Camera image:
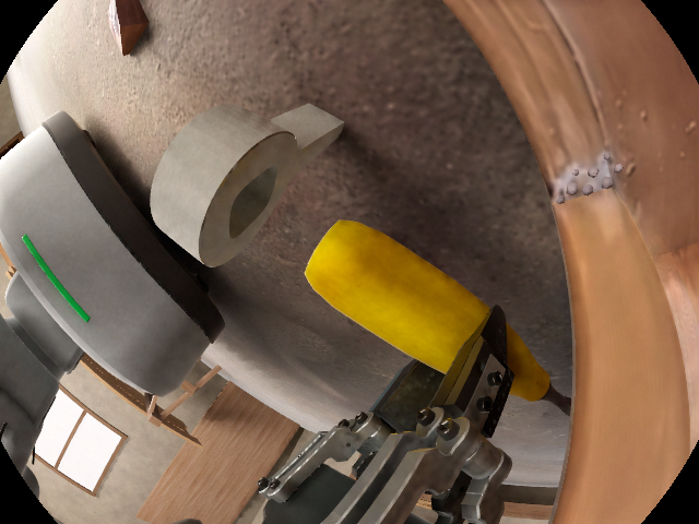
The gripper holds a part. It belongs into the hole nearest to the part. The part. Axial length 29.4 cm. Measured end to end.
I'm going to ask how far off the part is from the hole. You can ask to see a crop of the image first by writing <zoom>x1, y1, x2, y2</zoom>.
<zoom>110, 60, 510, 460</zoom>
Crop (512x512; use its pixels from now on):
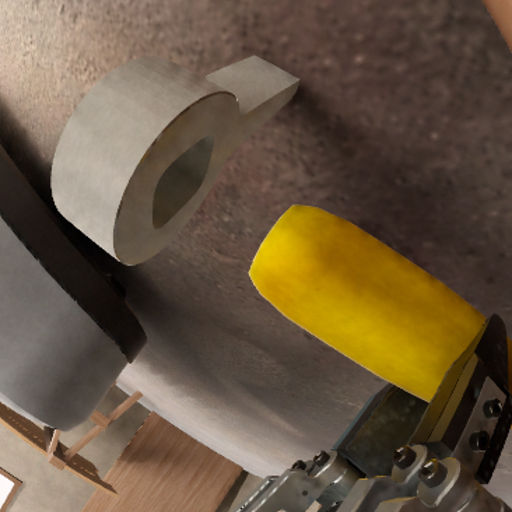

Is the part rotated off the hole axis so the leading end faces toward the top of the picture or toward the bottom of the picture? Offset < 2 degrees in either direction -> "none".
none

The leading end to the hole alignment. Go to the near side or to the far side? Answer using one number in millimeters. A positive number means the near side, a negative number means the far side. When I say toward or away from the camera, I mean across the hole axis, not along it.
-4.7

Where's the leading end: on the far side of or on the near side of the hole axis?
Near side

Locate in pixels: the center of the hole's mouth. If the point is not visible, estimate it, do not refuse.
(183, 182)

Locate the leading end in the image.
(267, 237)

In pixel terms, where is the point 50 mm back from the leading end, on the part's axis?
(396, 321)

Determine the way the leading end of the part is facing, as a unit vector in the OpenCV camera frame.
[-0.84, -0.54, -0.06]

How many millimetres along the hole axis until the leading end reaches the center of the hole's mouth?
34.9 mm

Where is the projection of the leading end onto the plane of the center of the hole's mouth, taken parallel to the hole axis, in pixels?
(179, 179)

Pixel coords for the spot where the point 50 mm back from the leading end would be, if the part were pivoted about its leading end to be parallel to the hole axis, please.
(396, 321)
